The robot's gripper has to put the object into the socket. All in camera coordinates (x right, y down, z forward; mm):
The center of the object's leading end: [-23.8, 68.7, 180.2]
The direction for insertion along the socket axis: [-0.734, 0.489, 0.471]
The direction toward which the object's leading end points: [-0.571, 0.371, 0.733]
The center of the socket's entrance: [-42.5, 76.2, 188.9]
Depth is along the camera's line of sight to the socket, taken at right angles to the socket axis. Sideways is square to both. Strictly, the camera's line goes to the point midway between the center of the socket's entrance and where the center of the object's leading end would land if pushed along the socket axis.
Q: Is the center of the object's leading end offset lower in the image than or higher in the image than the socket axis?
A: Lower
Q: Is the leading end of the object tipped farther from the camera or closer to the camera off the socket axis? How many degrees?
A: Farther, 18.1 degrees
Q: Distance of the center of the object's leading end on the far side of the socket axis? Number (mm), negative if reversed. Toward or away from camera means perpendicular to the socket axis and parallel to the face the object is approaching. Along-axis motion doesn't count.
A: 2.8
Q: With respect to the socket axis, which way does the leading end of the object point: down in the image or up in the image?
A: Up
